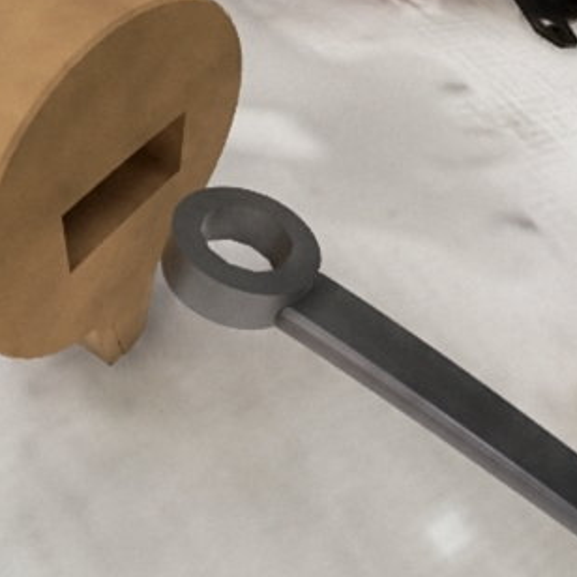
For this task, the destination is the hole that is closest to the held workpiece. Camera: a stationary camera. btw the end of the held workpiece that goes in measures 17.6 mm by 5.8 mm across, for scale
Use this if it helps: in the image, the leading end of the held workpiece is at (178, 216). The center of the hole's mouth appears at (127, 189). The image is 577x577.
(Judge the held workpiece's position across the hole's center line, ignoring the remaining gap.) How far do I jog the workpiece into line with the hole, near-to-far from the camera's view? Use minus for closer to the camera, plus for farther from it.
+2.5 mm
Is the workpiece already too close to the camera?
Yes
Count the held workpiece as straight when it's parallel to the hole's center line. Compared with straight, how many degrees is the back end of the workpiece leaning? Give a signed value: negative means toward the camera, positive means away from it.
+3.0°
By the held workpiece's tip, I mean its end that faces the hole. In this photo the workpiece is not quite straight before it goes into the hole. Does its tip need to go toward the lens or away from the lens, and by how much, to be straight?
Away from the lens, 3.0°
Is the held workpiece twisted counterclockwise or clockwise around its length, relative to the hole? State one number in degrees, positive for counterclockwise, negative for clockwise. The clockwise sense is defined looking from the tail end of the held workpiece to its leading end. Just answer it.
-13.0
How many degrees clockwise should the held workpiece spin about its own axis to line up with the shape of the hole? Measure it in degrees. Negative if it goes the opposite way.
-13.0
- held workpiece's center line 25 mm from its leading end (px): (361, 330)
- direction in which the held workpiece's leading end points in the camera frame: [-0.83, -0.55, 0.06]
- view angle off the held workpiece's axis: 72.4°
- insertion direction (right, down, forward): [-0.82, -0.56, 0.12]
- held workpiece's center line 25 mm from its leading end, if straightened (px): (360, 330)
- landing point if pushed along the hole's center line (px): (121, 182)
